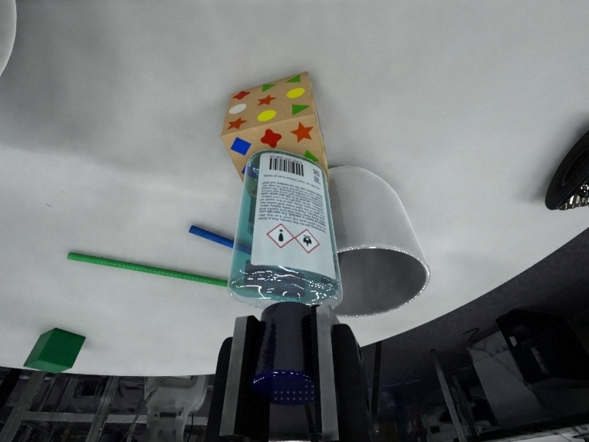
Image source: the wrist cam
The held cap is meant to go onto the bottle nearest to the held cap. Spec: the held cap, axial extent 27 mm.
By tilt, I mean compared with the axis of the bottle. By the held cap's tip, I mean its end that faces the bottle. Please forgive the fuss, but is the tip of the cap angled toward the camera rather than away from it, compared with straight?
No
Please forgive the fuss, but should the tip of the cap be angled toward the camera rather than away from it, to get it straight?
Yes
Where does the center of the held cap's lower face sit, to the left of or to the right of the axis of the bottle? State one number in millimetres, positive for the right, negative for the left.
1.5
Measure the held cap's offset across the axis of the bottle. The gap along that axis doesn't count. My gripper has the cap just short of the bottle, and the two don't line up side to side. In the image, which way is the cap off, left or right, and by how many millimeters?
Right, 1.5 mm
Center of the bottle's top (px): (286, 305)
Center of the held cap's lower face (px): (290, 319)
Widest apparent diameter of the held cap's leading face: 60 px
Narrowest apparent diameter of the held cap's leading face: 36 px
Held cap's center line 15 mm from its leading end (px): (288, 356)
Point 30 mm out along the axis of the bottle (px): (286, 387)
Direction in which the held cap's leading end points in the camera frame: [0.05, -0.61, 0.79]
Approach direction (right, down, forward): [-0.02, -0.73, 0.68]
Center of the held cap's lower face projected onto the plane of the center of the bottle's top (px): (290, 305)
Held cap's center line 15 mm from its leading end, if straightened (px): (291, 359)
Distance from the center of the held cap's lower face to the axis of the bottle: 1.6 mm
